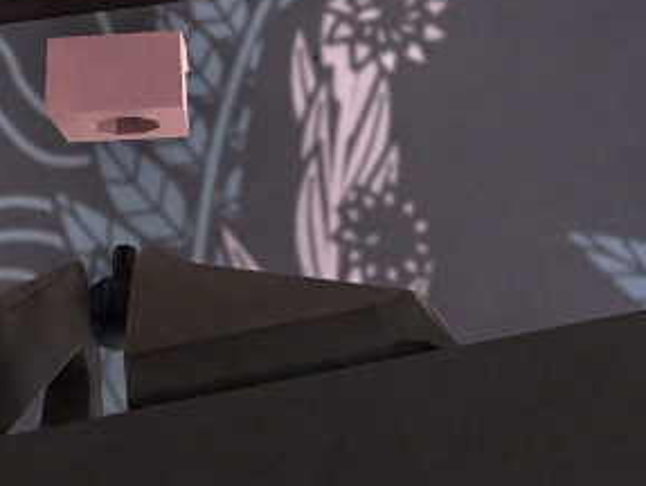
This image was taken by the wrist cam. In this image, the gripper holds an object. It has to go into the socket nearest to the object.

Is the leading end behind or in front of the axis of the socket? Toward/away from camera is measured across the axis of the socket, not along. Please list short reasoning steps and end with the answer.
Leading end at (125, 250), socket at (125, 126)
Gap along the axis ≈ 18.5 mm
Pushed straight in, it lands at (123, 137)
Its miss has a component of 11.5 px away from the viewer
Scale that way ≈ 1.47 px/mm
Offset = 11.5 / 1.47 = 7.8 mm
Answer: behind

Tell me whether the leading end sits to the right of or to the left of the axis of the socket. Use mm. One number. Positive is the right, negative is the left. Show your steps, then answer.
Leading end at (125, 250), socket at (125, 126)
Gap along the axis ≈ 18.5 mm
Pushed straight in, it lands at (123, 137)
Its miss has a component of 2.5 px to the left
Scale that way ≈ 5.9 px/mm
Offset = 2.5 / 5.9 = 0.4 mm
Answer: -0.4

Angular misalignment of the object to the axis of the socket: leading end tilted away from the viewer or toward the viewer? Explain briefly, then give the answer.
If it were straight, the object would be seen about 84° from end-on
It's seen about 60° from end-on
Its rear end leans 84 - 60 = 24° toward the viewer, so its leading end points away from the viewer
Answer: away
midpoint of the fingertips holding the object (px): (121, 294)
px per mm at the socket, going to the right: 6.1
